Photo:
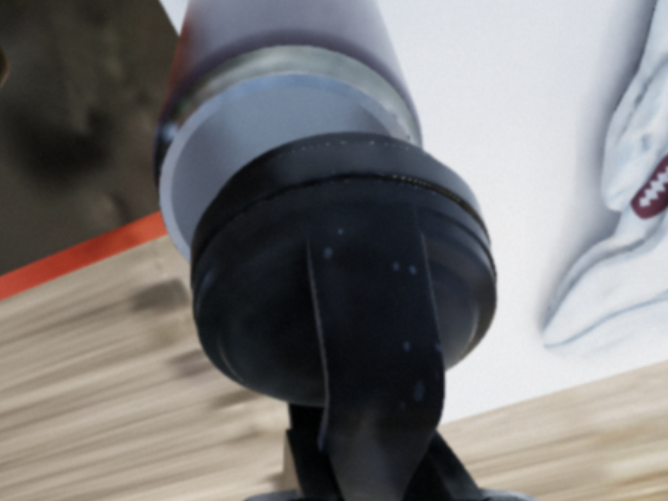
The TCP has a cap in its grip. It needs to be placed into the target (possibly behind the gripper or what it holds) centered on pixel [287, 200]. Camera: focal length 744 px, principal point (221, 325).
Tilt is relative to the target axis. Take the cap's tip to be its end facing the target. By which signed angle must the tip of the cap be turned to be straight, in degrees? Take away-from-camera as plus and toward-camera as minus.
+14°
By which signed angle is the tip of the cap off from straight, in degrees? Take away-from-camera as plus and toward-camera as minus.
-14°
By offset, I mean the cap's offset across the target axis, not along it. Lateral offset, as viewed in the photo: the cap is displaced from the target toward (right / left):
Right
